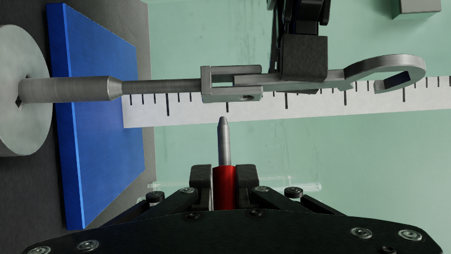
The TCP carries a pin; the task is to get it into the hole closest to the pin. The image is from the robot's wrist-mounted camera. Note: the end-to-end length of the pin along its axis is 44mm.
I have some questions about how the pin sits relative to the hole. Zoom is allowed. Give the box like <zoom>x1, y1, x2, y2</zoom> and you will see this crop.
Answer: <zoom>150, 40, 300, 190</zoom>
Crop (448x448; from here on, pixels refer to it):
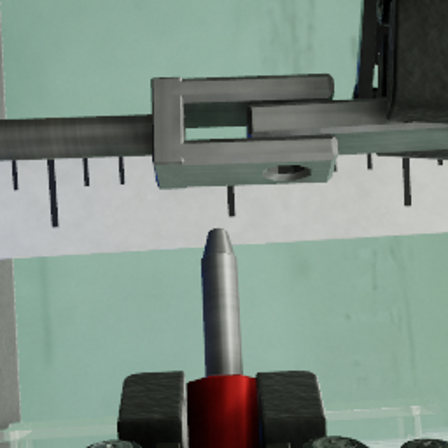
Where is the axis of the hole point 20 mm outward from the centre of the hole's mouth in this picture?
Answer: (293, 308)
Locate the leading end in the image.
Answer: (217, 230)
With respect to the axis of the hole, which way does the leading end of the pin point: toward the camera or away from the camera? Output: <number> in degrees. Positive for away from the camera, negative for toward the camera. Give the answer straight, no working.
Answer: +6
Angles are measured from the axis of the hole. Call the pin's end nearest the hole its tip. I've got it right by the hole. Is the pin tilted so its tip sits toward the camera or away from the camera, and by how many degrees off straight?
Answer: Tip away from the camera, 6°
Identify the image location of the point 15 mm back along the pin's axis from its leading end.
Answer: (222, 335)
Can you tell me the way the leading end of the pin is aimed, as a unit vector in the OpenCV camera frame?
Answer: [-0.04, -0.94, 0.35]
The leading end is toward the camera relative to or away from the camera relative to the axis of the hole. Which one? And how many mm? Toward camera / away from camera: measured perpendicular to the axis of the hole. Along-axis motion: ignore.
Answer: Toward, 5 mm
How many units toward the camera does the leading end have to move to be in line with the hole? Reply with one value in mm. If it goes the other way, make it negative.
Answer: -5
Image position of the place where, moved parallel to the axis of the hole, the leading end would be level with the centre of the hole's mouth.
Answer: (215, 164)
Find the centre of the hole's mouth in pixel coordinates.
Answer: (287, 172)
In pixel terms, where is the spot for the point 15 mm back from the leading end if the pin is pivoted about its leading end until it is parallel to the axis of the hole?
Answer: (221, 337)
